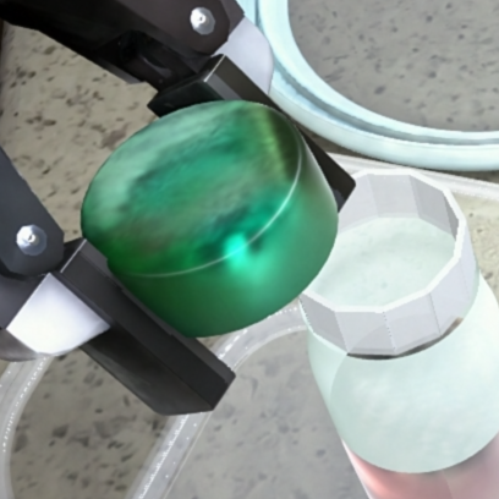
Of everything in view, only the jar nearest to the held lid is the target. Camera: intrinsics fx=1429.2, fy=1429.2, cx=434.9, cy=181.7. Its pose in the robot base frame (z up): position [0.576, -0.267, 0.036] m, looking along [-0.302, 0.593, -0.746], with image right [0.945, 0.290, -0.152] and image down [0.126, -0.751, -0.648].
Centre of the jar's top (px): [374, 237]
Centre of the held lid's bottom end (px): [228, 245]
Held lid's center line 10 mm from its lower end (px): [206, 209]
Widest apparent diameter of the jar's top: 185 px
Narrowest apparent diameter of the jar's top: 140 px
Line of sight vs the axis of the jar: 40°
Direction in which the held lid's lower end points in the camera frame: [0.27, 0.66, 0.70]
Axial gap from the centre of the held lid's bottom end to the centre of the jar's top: 19 mm
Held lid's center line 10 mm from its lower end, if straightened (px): [213, 210]
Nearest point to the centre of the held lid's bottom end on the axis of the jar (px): [355, 173]
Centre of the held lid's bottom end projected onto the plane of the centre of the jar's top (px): [254, 307]
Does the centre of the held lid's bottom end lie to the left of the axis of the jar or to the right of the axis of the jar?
Left
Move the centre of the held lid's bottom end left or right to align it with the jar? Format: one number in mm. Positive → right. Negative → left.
+26
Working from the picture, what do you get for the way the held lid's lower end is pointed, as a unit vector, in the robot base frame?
[0.13, -0.01, -0.99]
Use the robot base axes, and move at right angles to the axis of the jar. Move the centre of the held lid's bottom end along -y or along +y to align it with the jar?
+y
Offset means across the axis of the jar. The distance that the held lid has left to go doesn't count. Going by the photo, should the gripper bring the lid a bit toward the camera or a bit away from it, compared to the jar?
A bit away from the camera, 6 mm.
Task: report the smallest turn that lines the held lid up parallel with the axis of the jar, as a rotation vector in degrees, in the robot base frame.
[0, 8, 0]
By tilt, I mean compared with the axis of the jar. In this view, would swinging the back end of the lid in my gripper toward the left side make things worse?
Yes
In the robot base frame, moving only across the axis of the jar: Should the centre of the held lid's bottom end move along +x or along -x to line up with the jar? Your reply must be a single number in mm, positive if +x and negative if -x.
+18
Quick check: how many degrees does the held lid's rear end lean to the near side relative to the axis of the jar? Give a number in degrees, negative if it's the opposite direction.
-5
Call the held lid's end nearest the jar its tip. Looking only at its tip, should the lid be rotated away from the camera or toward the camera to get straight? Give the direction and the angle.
Away from the camera, 5°
